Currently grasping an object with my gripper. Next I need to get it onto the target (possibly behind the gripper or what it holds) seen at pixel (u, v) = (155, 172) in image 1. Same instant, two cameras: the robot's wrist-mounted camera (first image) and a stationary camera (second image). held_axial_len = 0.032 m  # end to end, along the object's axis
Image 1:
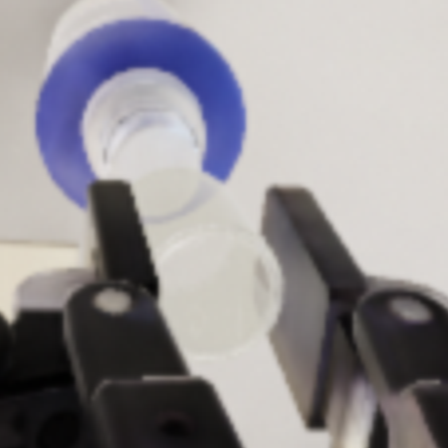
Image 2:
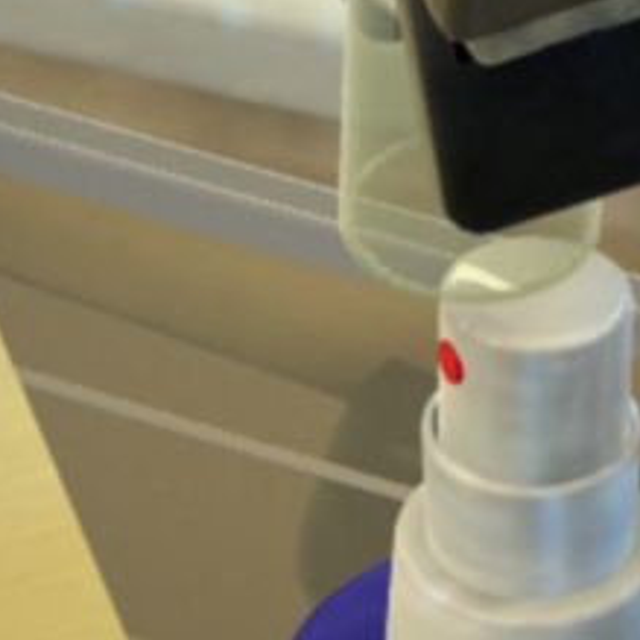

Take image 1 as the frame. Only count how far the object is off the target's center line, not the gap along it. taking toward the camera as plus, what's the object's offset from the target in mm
-8.3 mm

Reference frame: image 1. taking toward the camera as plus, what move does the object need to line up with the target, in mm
+8.3 mm

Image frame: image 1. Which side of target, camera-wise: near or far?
Far.

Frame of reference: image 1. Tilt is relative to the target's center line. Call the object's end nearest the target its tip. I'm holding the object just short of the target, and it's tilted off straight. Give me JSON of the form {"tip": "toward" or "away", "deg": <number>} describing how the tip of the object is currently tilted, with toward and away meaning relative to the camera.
{"tip": "toward", "deg": 2}

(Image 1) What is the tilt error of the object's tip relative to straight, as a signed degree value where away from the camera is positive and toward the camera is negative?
-2°

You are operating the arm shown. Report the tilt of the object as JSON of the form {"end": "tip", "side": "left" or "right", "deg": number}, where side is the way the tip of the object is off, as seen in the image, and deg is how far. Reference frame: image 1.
{"end": "tip", "side": "left", "deg": 3}

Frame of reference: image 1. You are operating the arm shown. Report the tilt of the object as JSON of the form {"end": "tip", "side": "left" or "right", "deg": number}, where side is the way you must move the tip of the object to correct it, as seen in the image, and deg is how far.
{"end": "tip", "side": "right", "deg": 3}
